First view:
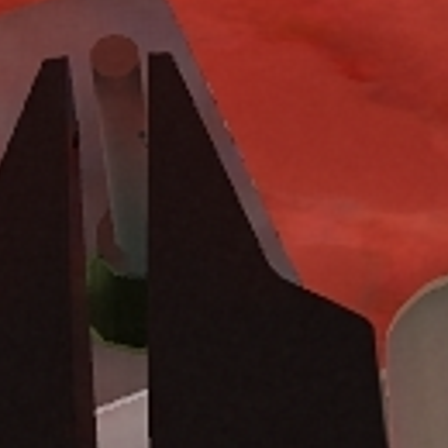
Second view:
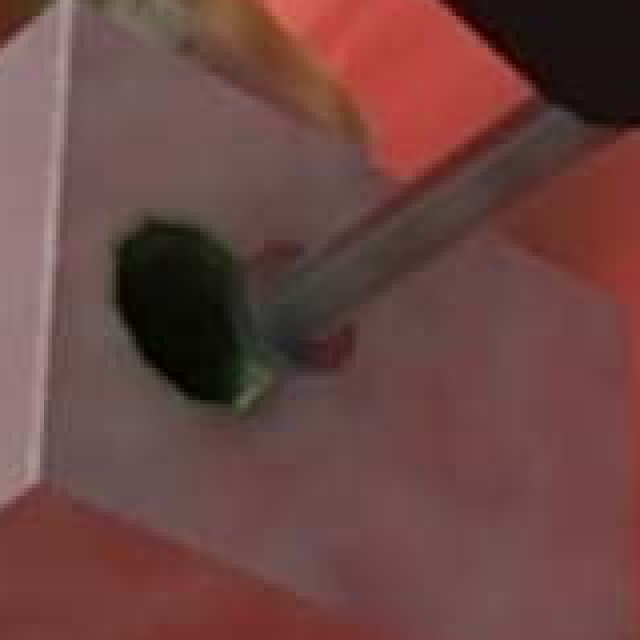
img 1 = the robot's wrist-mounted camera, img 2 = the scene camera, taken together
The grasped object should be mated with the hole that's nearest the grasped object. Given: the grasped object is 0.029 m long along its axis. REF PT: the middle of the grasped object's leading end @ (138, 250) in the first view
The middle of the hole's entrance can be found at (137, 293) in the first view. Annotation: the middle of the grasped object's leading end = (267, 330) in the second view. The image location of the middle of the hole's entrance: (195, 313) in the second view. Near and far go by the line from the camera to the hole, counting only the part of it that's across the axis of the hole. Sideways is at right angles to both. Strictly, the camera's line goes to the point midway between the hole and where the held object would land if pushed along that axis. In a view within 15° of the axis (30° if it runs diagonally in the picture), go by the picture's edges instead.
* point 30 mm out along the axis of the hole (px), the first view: (103, 86)
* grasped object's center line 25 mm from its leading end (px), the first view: (118, 83)
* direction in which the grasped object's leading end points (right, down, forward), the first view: [0.08, 0.59, 0.81]
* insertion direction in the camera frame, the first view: [0.10, 0.60, 0.79]
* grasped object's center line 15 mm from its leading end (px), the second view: (504, 165)
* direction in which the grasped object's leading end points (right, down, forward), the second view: [-0.60, 0.30, 0.75]
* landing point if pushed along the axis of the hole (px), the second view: (232, 353)
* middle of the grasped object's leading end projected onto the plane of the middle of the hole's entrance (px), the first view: (141, 264)
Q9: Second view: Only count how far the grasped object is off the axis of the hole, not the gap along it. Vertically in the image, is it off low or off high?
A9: Low
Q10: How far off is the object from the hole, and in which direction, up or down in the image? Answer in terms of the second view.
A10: 2.3 mm down
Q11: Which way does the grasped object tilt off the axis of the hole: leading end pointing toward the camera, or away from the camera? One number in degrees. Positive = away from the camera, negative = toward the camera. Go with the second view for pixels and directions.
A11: 1
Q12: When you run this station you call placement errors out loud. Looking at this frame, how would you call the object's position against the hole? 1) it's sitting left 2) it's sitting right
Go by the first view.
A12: 2
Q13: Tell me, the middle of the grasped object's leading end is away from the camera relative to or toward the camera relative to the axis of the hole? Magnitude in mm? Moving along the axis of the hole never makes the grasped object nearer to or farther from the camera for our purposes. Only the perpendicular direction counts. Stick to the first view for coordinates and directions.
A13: away, 2.3 mm
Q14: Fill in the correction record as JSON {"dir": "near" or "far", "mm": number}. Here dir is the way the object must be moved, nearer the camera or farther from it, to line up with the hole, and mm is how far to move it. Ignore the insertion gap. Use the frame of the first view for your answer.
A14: {"dir": "near", "mm": 2.3}
